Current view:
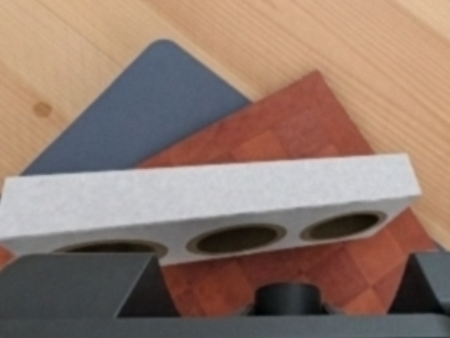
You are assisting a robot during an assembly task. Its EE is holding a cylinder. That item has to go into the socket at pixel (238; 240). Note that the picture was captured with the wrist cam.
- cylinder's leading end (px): (288, 292)
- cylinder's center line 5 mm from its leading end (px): (288, 304)
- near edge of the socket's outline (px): (234, 228)
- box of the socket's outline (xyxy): [195, 226, 277, 252]
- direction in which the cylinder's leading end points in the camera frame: [-0.03, -0.78, 0.63]
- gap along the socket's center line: 23.2 mm
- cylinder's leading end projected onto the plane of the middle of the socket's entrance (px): (280, 238)
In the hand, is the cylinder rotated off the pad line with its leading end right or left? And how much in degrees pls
0 deg
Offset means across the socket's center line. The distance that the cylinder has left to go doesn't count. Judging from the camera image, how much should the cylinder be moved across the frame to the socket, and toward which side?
18.4 mm toward the left
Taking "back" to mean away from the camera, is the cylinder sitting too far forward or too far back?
too far back
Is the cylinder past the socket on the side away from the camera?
Yes
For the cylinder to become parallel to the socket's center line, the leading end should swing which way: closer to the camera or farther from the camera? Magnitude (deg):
8 deg closer
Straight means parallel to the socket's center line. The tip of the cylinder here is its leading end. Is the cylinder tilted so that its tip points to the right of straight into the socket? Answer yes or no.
yes
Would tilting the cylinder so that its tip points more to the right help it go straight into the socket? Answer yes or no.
no
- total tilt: 13 deg
